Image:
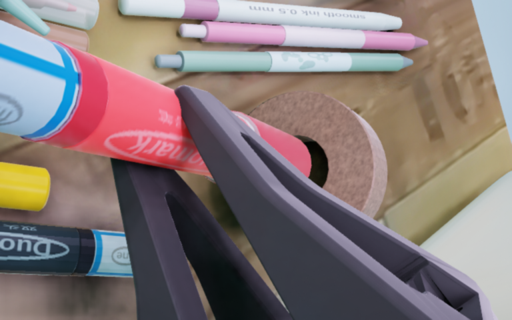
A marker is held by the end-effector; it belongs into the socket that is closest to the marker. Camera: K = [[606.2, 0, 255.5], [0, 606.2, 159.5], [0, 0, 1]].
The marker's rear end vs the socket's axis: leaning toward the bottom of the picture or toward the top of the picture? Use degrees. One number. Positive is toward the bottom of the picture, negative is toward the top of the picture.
0
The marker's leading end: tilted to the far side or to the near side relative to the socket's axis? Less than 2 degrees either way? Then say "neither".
neither
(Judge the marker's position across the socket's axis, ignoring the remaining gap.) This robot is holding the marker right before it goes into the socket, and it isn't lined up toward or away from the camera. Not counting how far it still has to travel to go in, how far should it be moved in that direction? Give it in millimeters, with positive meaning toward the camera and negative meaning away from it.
-4 mm
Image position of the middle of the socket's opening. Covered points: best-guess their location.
[295, 168]
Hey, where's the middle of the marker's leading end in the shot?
[283, 164]
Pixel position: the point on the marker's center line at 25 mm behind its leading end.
[254, 155]
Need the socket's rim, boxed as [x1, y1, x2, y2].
[264, 135, 328, 202]
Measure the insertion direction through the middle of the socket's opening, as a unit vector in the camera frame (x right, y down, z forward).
[0.40, 0.12, 0.91]
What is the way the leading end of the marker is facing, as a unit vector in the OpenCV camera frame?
[0.38, 0.11, 0.92]
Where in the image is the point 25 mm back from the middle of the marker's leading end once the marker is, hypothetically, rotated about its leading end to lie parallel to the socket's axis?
[252, 155]
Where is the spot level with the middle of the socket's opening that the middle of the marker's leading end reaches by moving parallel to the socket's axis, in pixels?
[305, 171]
